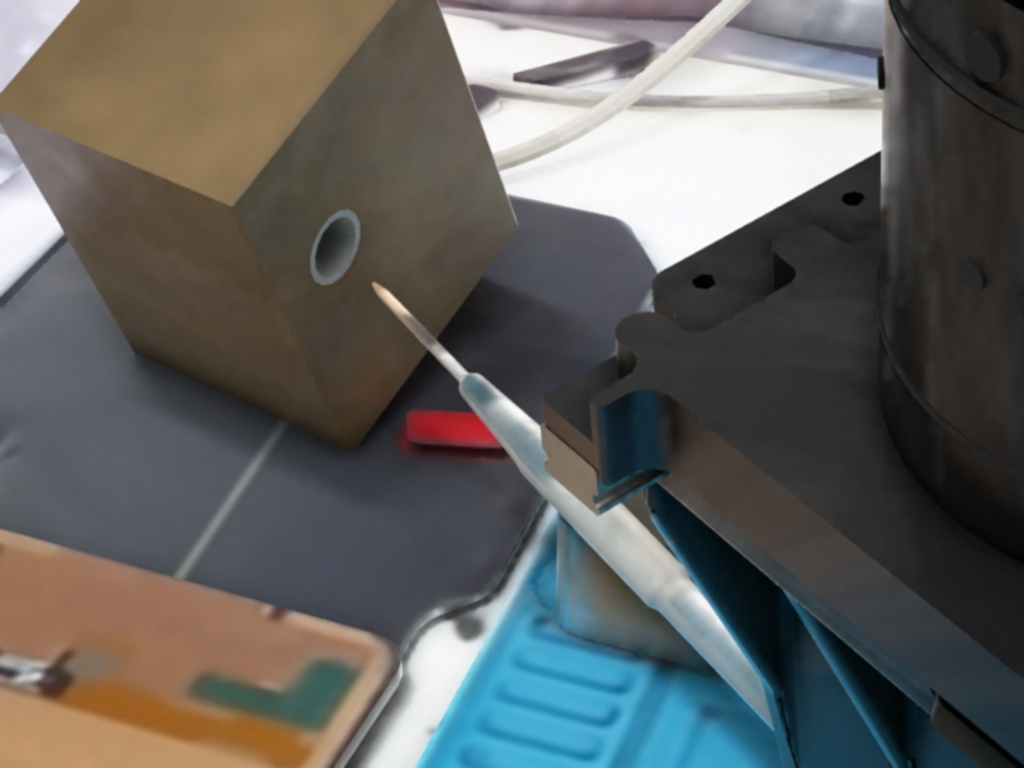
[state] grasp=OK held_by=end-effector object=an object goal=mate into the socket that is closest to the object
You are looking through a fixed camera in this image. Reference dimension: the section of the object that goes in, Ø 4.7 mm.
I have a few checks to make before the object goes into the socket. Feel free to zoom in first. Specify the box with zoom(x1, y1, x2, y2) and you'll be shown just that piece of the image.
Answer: zoom(240, 170, 510, 440)
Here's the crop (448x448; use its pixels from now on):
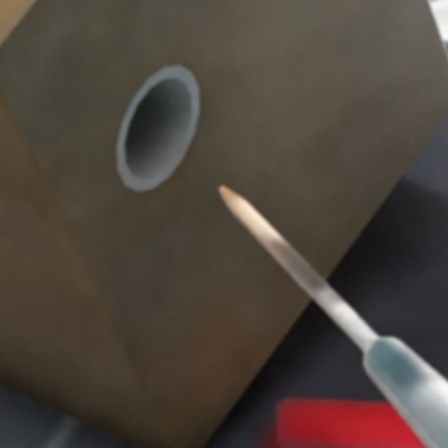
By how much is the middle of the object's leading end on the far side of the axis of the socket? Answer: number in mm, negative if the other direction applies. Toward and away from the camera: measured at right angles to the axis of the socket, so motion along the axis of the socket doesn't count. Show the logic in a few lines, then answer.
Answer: Leading end at [220, 188], socket at [158, 128]
Gap along the axis ≈ 4.0 mm
Pushed straight in, it lands at [186, 173]
Its miss has a component of 42.8 px away from the camera
Scale that way ≈ 5.94 px/mm
Offset = 42.8 / 5.94 = 7.2 mm
Final answer: 7.2
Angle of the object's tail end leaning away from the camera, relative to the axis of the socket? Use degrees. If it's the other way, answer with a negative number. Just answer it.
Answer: -7
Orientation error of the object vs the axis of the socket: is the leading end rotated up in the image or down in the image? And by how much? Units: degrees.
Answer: Up, 18°
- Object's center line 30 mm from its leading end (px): [417, 391]
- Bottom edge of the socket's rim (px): [137, 178]
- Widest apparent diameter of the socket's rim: 108 px
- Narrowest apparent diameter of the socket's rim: 57 px
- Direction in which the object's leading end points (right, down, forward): [-0.59, -0.60, 0.54]
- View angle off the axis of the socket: 58°
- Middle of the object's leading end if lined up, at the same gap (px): [193, 143]
